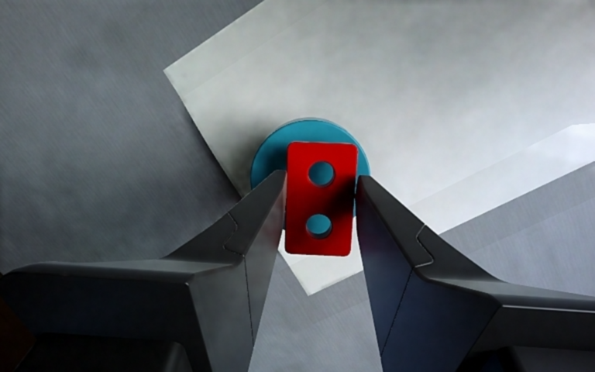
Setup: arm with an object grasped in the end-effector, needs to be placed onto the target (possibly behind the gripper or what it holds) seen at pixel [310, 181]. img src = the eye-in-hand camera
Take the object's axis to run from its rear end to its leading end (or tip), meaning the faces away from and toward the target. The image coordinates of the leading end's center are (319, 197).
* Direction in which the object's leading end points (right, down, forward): [0.03, -0.19, 0.98]
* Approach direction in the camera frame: [0.03, -0.30, 0.95]
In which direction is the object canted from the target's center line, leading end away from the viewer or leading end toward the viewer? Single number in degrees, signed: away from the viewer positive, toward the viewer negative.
6.9
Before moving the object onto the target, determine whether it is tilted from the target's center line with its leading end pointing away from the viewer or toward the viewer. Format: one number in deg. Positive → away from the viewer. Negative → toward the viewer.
6.9
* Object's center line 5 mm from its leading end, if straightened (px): (319, 201)
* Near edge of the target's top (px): (304, 120)
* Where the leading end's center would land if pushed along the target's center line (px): (318, 188)
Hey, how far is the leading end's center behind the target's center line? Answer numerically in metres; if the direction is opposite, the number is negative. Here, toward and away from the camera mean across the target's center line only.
0.003
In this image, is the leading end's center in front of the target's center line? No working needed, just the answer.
No
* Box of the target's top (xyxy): [249, 120, 370, 236]
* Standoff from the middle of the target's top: 0.011 m
